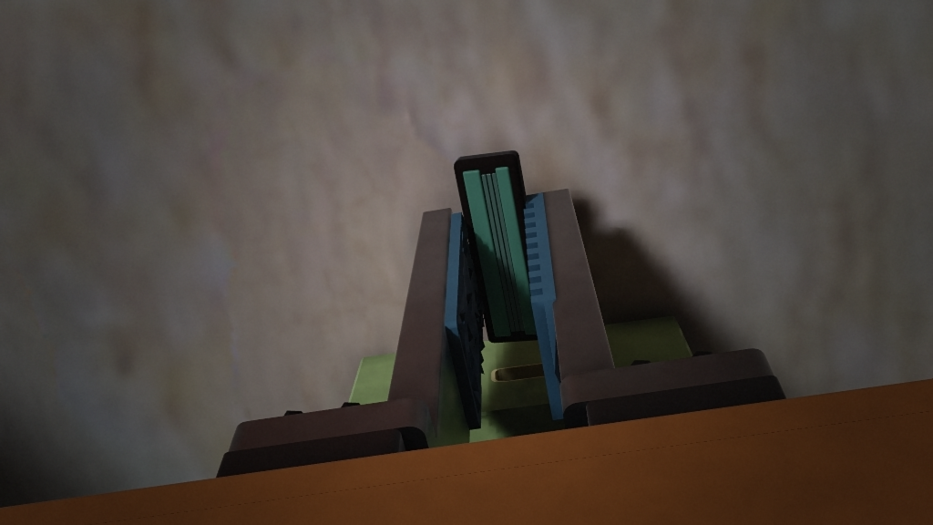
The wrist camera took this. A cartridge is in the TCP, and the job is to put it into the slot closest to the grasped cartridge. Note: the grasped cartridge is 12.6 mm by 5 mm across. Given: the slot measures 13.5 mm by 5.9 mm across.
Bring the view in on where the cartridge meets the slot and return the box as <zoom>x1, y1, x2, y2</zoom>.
<zoom>390, 130, 710, 450</zoom>
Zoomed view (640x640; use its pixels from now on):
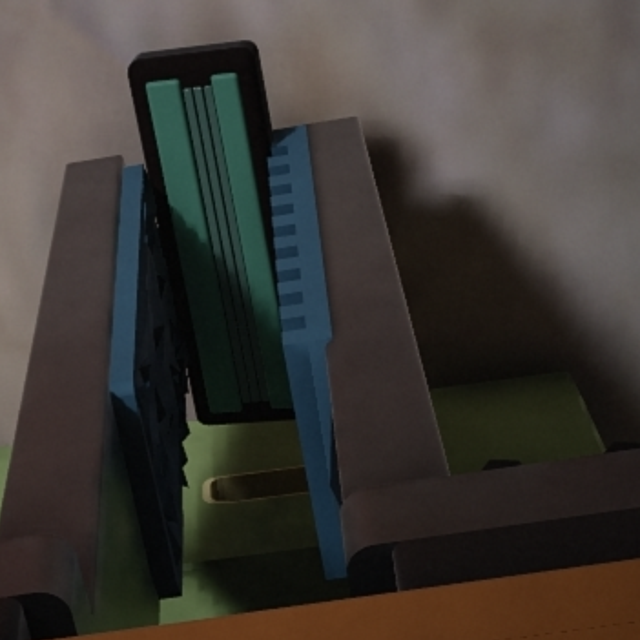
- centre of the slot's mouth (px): [274, 483]
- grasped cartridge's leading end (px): [258, 415]
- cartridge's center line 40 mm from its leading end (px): [190, 49]
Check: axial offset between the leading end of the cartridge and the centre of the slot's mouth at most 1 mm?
no
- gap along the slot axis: 7.0 mm
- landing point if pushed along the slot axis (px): [268, 476]
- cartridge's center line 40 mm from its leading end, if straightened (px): [201, 40]
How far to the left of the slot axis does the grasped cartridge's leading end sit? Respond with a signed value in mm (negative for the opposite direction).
0.6
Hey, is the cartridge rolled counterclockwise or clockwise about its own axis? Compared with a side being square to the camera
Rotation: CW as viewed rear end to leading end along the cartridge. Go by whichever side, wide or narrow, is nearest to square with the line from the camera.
clockwise
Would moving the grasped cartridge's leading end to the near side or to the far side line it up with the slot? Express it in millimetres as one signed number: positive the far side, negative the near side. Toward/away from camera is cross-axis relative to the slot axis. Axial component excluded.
-1.8
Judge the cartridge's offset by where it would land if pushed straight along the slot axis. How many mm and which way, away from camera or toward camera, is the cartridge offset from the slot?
1.8 mm away from the camera.
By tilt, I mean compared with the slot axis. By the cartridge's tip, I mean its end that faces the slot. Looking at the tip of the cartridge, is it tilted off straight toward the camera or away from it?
Away
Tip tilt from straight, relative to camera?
4° away from the camera.
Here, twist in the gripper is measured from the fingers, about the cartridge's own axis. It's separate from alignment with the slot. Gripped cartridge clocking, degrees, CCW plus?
-10°
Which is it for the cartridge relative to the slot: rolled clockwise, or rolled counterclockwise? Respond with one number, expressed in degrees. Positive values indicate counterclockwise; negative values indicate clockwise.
-11
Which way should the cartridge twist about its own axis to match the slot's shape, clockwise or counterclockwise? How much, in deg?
counterclockwise, 11 degrees
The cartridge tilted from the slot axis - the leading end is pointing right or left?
right
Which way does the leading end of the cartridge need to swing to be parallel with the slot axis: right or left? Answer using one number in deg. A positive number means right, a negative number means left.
-2
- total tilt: 4 degrees
